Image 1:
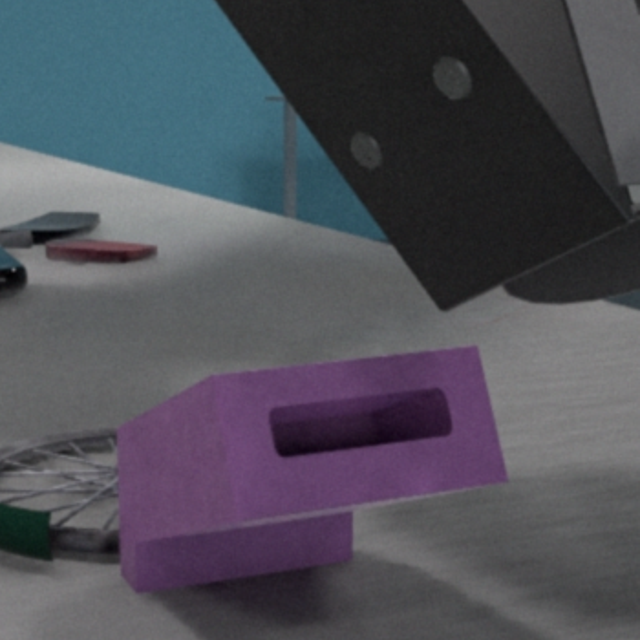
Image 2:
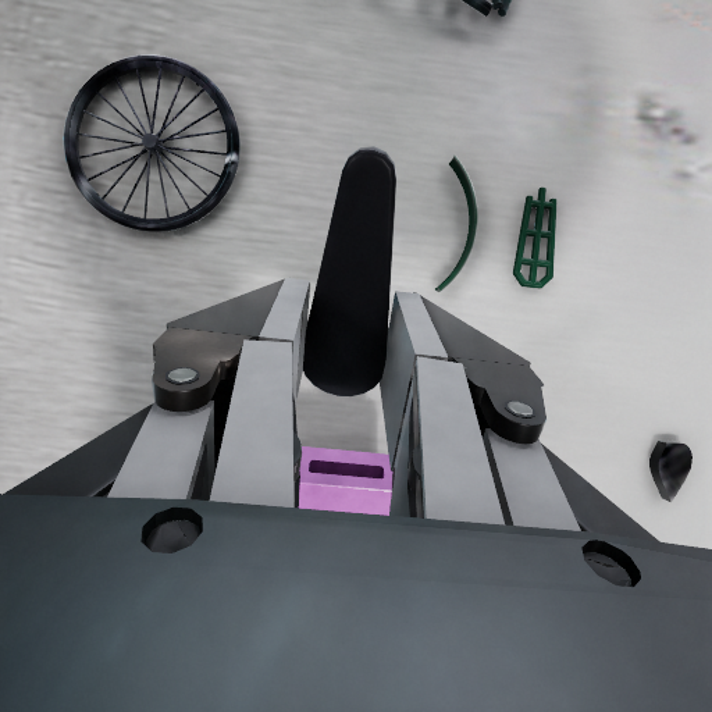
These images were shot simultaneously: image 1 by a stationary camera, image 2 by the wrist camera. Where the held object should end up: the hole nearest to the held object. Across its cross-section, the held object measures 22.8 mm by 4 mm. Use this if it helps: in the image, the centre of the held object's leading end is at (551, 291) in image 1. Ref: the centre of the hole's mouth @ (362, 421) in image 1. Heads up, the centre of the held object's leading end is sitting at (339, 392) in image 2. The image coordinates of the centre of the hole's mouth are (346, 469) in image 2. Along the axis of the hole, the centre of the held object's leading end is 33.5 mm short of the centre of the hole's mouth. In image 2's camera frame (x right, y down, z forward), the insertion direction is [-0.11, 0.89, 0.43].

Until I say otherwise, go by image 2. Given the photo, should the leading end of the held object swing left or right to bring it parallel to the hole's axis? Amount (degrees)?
Right, 1 degree
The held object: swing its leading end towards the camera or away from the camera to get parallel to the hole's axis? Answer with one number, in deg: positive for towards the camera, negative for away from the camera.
12
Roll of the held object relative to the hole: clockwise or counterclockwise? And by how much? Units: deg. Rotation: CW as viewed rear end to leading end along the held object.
Clockwise, 4 degrees
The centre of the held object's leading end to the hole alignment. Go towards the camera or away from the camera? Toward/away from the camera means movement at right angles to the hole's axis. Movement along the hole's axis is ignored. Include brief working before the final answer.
Image 2: leading end at (339, 392), hole at (346, 469)
Image 1: leading end at (551, 291), hole at (362, 421)
Let g be the gap along the axis, d the offset away from image 2's camera, and s the offset to the right in image 2
s ≈ -5.2 mm
In image 2 it looks 20.5 mm out along the axis: 0.76 g + 0.65 d + 0.01 s = 20.5
In image 1 it looks -6.5 mm across the axis (down is positive): 0.98 d - 0.21 s = -6.5
Solving: g = 33.7 mm, d = -7.7 mm
Final answer: Away
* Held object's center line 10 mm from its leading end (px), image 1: (610, 242)
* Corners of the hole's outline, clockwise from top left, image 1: (266, 408), (444, 386), (454, 435), (276, 458)
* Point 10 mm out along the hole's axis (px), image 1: (402, 408)
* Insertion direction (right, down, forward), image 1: [-0.22, 0.24, 0.95]
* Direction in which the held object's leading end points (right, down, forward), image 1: [-0.18, 0.43, 0.88]
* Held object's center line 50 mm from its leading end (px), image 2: (361, 222)
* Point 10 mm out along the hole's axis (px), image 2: (349, 445)
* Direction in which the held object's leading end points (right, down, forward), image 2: [-0.12, 0.78, 0.61]
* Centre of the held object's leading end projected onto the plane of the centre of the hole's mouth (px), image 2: (329, 483)
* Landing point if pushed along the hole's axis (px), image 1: (388, 359)
